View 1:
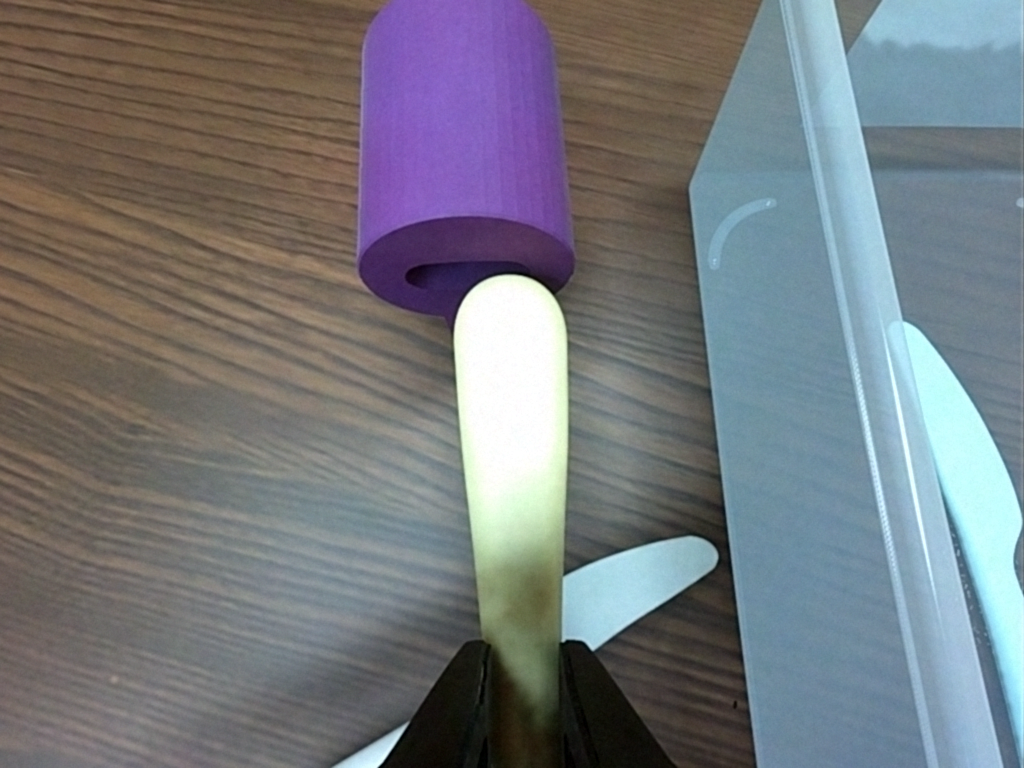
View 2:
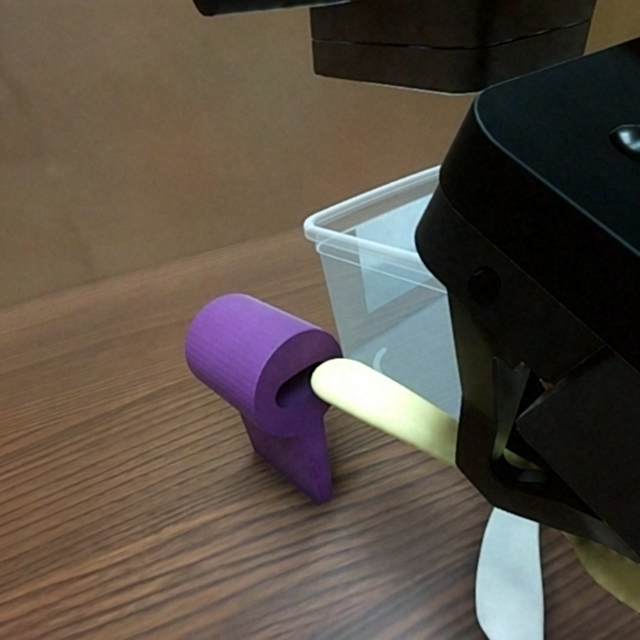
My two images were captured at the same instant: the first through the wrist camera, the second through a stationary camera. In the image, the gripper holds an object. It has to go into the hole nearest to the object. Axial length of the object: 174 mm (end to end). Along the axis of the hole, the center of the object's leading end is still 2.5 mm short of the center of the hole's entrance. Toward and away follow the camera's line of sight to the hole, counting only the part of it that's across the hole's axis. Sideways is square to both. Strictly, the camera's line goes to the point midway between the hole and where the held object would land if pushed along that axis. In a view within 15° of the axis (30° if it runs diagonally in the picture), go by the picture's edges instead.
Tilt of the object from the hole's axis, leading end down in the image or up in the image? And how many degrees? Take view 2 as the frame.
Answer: 0 degrees

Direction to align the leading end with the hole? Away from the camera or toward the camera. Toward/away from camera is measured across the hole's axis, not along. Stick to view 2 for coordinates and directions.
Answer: toward

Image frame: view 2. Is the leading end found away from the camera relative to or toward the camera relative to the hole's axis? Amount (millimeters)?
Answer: 2 mm away

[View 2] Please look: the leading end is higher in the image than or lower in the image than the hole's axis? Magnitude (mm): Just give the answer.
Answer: 9 mm higher

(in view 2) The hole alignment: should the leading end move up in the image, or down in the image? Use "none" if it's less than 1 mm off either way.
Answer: down

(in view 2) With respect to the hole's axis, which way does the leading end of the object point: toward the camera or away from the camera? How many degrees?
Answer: 1 degree away

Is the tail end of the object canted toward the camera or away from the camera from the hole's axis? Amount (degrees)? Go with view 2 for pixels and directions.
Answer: 1 degree toward

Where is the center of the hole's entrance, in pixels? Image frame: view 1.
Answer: (468, 276)

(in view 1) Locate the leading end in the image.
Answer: (507, 277)

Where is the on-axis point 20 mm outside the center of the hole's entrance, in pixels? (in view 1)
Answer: (471, 364)

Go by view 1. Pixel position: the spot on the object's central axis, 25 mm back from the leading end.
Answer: (513, 393)

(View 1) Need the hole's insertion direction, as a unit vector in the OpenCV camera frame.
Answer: [-0.05, -0.96, 0.28]

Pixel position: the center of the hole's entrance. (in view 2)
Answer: (302, 384)

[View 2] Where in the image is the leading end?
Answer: (321, 369)

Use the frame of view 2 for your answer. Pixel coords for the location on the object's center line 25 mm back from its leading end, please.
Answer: (366, 394)

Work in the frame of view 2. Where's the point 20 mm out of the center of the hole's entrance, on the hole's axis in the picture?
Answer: (337, 405)

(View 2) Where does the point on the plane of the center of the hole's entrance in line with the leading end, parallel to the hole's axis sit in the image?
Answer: (316, 367)

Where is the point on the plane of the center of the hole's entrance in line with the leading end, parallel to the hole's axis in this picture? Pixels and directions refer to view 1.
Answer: (506, 266)
